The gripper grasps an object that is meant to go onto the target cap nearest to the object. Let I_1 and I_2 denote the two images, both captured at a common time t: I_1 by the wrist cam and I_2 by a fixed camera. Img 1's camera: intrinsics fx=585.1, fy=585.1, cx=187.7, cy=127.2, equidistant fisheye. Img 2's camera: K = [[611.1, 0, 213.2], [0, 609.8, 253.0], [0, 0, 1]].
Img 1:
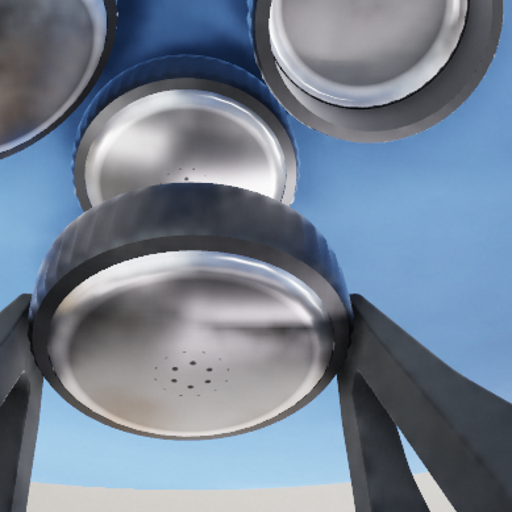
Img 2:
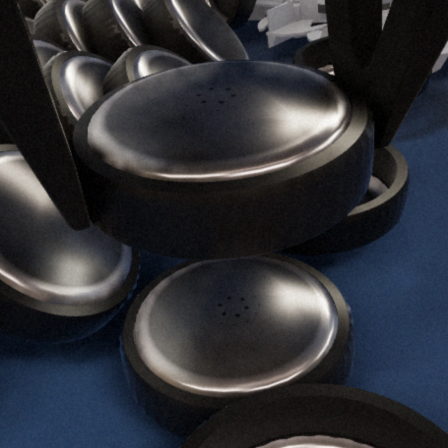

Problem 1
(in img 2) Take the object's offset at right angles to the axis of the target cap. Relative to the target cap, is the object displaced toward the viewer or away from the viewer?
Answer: Toward the viewer
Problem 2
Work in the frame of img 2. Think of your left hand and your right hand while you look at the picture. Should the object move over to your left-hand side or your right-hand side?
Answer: It should move over to the left-hand side.
